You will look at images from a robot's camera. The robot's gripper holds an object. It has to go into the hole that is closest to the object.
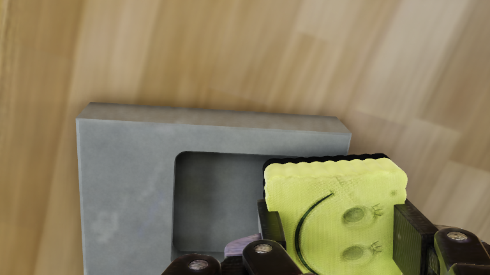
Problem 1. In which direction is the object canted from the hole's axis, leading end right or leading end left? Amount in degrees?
right, 2 deg
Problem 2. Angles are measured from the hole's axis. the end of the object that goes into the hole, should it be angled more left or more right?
left
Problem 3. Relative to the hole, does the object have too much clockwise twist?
No.
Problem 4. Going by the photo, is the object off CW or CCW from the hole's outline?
It's off 7° CCW.
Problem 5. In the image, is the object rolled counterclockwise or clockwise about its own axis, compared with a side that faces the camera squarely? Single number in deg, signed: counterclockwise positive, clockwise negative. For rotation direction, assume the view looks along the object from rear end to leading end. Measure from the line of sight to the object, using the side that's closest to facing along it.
-24
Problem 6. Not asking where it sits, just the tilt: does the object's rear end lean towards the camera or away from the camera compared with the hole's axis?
towards
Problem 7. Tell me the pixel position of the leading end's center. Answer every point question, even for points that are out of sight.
[325, 214]
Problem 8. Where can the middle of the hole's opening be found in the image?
[238, 214]
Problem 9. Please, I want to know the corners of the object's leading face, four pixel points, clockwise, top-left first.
[261, 158], [389, 151], [384, 267], [265, 273]
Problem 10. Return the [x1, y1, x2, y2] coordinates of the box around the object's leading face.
[261, 151, 389, 273]
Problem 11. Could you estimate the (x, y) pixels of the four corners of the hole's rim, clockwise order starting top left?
[174, 150], [312, 156], [294, 270], [170, 268]
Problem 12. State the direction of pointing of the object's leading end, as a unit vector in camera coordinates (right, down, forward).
[-0.02, -0.25, 0.97]
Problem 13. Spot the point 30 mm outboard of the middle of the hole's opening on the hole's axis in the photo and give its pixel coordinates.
[245, 260]
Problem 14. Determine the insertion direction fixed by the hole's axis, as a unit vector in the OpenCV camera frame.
[-0.09, -0.36, 0.93]
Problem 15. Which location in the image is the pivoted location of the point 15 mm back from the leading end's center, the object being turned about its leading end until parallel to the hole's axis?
[336, 235]
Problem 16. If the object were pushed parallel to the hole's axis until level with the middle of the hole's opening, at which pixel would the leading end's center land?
[322, 209]
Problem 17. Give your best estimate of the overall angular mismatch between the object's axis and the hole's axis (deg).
8 deg
